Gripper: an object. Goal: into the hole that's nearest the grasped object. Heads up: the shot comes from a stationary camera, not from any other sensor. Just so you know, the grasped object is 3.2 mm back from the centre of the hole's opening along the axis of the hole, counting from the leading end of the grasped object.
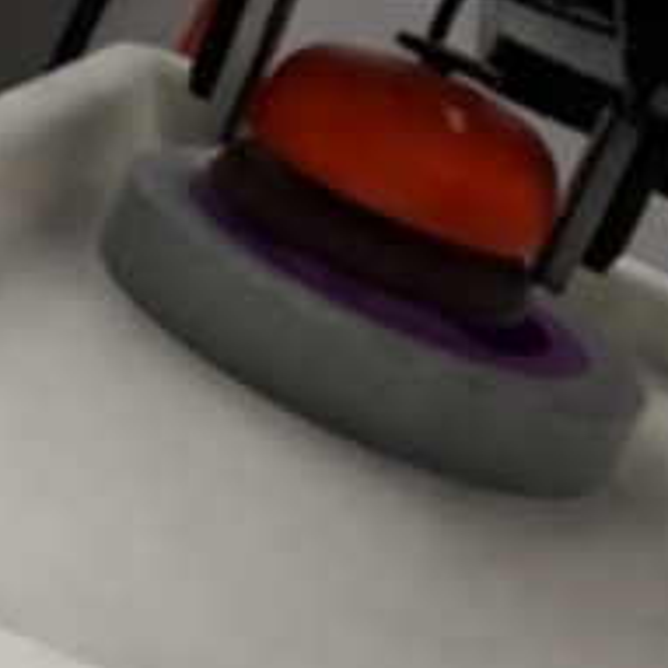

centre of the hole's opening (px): (385, 265)
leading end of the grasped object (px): (360, 242)
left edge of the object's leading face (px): (204, 170)
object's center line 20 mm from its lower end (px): (399, 155)
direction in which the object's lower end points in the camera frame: [-0.37, 0.91, 0.18]
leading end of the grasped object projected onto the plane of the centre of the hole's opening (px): (354, 256)
